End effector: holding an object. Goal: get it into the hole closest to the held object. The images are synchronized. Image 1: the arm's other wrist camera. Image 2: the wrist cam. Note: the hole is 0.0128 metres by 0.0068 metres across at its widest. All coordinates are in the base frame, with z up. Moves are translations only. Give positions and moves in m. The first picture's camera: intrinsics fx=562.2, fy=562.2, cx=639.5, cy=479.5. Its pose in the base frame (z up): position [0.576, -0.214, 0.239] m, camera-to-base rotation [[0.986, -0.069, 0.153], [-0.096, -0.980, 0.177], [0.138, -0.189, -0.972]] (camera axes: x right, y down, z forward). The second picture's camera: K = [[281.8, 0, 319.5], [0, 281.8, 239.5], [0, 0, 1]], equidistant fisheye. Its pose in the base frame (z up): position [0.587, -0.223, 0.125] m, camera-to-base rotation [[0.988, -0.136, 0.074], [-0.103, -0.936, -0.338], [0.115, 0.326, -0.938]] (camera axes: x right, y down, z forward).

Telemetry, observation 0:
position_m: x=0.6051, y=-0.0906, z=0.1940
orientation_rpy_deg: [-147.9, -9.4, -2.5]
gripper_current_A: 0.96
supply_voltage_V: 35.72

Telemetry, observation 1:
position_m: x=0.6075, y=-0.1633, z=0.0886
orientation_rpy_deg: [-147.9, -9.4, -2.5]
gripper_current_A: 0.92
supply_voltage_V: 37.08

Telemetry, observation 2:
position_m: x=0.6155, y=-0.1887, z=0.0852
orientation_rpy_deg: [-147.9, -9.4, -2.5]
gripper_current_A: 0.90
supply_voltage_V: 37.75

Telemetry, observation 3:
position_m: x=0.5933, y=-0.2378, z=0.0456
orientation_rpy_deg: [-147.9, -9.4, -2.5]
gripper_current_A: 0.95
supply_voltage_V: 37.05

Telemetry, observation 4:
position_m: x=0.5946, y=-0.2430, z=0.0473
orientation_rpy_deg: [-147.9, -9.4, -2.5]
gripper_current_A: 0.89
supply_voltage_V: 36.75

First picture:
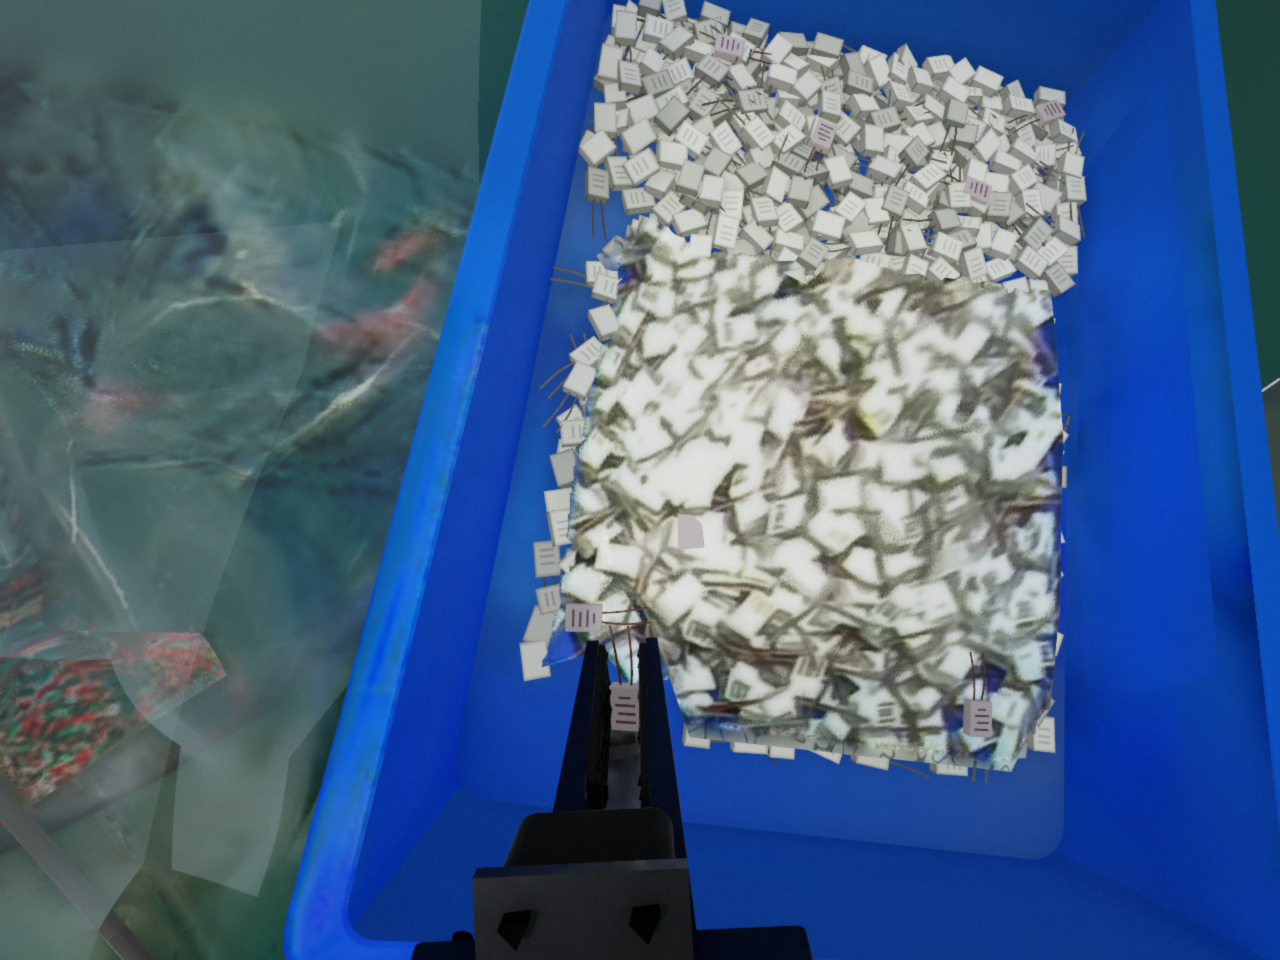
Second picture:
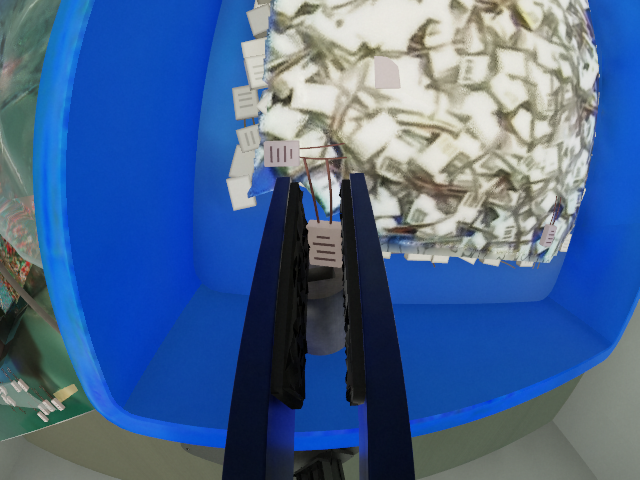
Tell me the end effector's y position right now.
-0.2430

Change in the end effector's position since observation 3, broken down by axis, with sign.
x=0.0013, y=-0.0052, z=0.0017
